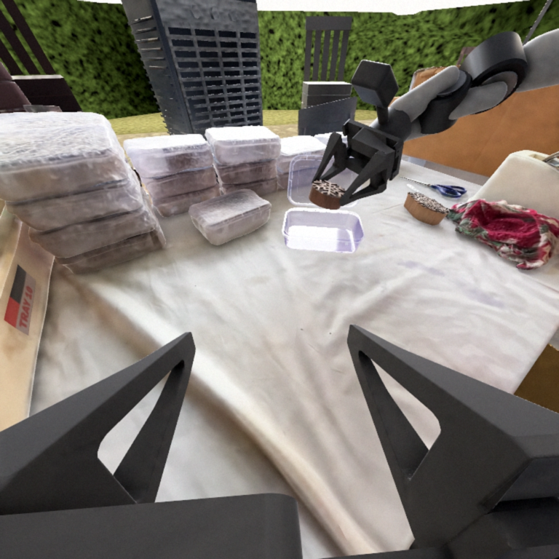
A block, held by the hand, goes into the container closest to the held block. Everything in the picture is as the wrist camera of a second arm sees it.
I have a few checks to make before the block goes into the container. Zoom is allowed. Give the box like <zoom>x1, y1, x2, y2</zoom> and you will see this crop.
<zoom>250, 140, 390, 280</zoom>
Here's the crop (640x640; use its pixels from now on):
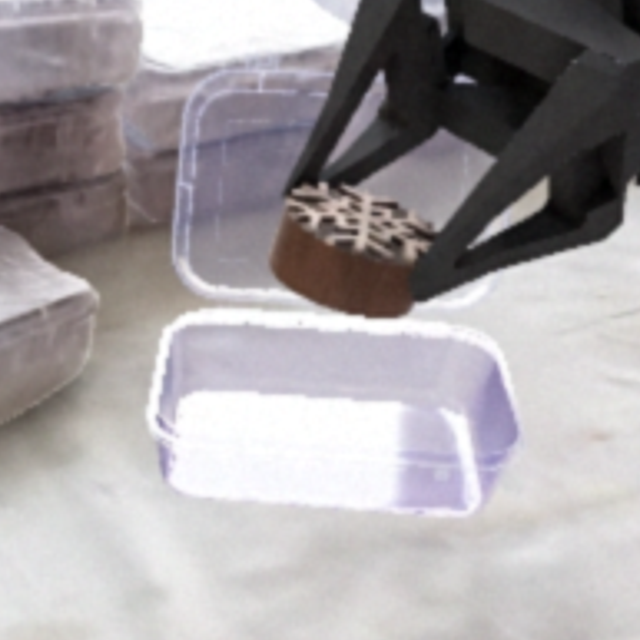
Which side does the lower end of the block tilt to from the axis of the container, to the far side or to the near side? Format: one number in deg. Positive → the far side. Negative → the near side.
-3
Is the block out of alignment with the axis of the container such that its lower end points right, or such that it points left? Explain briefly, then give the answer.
Lower end at (339, 281)
20 mm back along its center line: (357, 228)
If it were straight, that would be at (348, 227)
The difference has a component of 8.1 px right
At about 2.81 px/mm, that's 8.1 / 2.81 = 2.9 mm
Its back end leans asin(2.9 / 20) = 8° that way, so its lower end points left
Answer: Left
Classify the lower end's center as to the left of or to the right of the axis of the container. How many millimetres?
4.3 mm left
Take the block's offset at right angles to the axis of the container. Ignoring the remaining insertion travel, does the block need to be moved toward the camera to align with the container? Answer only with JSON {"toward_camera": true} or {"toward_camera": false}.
{"toward_camera": true}
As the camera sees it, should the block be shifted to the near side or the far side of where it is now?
the near side
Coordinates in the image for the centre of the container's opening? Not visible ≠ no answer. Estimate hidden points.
(333, 376)
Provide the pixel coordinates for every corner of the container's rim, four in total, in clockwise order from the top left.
(175, 309), (491, 329), (526, 457), (153, 429)
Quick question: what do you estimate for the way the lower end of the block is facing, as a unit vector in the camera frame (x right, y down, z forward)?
[-0.16, 0.67, 0.72]
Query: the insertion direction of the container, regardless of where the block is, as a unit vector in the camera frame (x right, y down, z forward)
[0.00, 0.67, 0.75]
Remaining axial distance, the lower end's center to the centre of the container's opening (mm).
27.4 mm
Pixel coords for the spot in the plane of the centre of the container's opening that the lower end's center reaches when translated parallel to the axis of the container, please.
(327, 347)
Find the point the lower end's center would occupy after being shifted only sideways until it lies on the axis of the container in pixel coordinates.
(346, 309)
